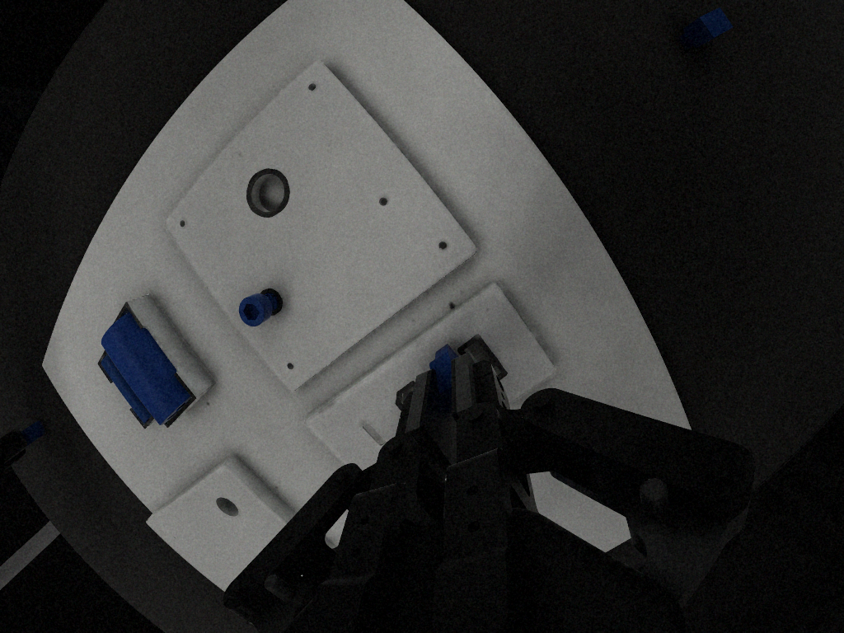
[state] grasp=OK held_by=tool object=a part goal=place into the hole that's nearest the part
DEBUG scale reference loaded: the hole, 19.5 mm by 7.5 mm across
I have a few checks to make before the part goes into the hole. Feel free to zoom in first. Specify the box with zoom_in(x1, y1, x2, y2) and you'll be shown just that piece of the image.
zoom_in(370, 290, 530, 450)
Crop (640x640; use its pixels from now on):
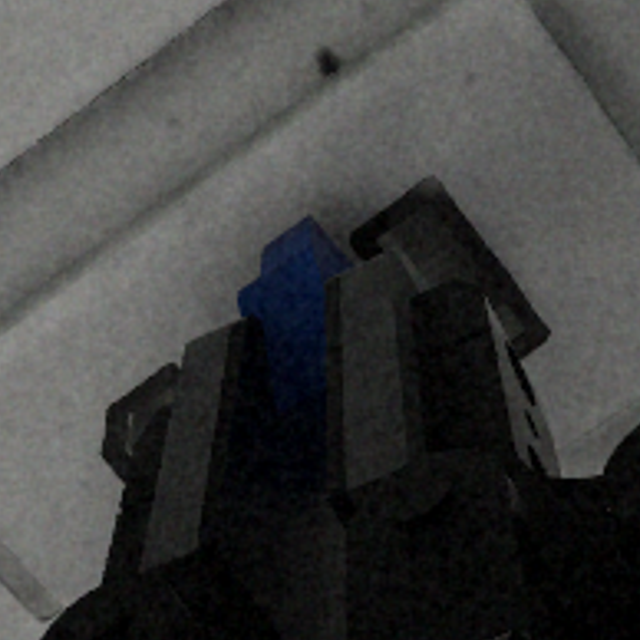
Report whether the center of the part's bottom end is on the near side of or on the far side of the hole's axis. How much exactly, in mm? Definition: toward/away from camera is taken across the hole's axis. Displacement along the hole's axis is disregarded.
3 mm to the near side
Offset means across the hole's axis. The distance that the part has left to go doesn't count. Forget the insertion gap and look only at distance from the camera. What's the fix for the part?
Move it away from the camera.
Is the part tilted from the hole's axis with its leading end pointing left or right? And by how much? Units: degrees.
1.5° right
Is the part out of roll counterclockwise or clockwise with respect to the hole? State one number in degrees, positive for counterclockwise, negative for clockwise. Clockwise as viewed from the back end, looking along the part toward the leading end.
+1.3
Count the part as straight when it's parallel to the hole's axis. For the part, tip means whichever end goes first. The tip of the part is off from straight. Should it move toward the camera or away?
away
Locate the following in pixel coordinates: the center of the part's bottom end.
(339, 291)
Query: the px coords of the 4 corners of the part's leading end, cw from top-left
(261, 247), (309, 214), (414, 334), (367, 365)
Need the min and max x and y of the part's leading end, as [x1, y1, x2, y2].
[261, 214, 414, 365]
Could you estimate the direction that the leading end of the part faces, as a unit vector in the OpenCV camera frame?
[0.07, -0.38, 0.92]
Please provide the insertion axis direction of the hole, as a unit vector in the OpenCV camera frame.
[0.07, -0.27, 0.96]
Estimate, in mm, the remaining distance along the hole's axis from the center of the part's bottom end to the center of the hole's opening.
3 mm
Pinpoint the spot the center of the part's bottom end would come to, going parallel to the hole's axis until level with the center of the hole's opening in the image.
(338, 280)
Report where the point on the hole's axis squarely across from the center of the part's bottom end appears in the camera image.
(454, 298)
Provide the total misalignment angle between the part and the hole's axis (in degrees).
6.6
